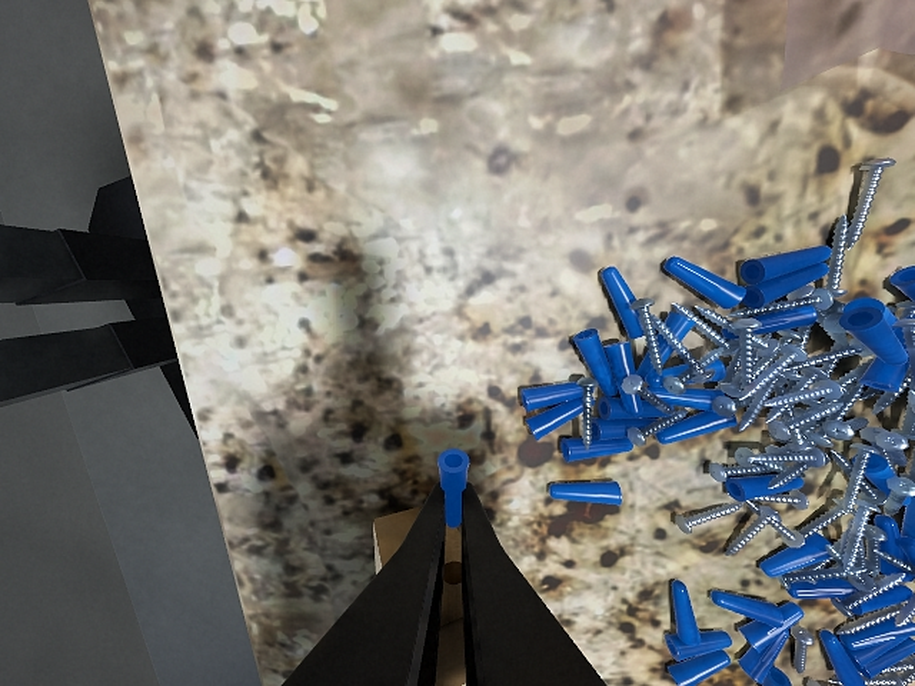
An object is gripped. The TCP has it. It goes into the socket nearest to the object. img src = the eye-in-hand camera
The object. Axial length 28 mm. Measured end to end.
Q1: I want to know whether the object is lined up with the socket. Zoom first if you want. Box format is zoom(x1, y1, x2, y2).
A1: zoom(360, 430, 590, 660)
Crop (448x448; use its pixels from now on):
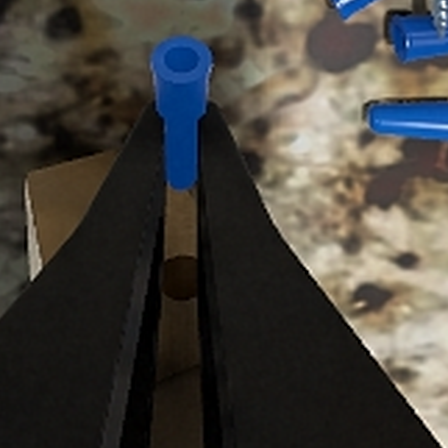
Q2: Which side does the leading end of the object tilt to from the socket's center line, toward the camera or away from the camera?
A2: away
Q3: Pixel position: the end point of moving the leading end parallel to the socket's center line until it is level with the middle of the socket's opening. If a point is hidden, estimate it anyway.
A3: (180, 261)
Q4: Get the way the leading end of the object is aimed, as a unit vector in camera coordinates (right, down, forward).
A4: [-0.01, 0.90, 0.43]
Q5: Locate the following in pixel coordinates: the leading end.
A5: (181, 179)
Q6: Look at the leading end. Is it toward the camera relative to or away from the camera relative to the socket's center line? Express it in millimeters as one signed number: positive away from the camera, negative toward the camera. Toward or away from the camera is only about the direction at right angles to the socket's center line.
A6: 3
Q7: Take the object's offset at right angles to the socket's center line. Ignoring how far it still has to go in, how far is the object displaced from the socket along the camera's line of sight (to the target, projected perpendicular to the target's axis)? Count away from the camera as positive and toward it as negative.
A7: +3 mm
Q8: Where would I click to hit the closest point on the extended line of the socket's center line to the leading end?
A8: (182, 193)
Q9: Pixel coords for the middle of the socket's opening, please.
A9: (182, 276)
